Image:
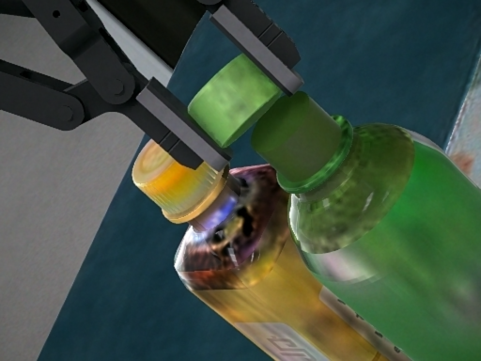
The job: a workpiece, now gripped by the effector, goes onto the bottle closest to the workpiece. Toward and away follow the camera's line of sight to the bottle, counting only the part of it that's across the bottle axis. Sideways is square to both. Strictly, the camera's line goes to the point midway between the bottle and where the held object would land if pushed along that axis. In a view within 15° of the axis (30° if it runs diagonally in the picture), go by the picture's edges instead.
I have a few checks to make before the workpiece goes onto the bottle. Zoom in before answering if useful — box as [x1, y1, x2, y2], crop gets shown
[190, 40, 340, 190]
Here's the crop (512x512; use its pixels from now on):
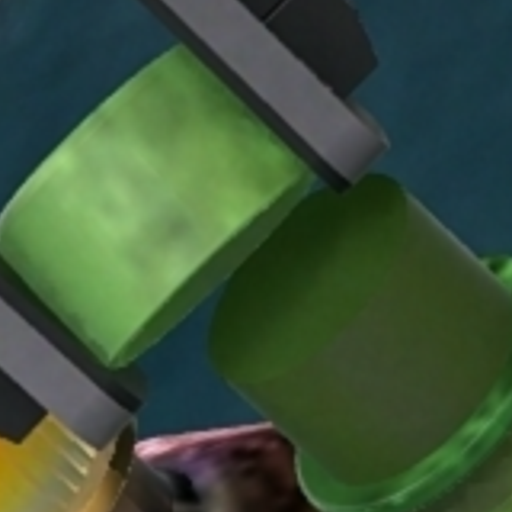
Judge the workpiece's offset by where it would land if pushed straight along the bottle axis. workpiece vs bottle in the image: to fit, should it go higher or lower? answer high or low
high
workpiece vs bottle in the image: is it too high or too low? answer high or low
low
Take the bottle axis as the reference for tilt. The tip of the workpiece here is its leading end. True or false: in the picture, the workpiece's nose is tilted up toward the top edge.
False
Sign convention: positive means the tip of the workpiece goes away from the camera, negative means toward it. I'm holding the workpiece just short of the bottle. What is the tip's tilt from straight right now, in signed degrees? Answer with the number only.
-33
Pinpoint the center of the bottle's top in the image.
x=306, y=277
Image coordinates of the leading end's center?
x=216, y=270
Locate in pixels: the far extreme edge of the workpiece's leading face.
x=222, y=281
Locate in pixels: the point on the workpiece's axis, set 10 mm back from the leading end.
x=146, y=196
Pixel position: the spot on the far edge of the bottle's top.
x=260, y=235
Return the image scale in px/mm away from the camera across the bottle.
4.8
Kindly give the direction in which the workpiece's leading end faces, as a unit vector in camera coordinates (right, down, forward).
[0.69, 0.72, -0.06]
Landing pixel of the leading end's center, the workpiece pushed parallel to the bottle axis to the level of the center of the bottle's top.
x=270, y=319
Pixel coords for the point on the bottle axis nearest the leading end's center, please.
x=252, y=227
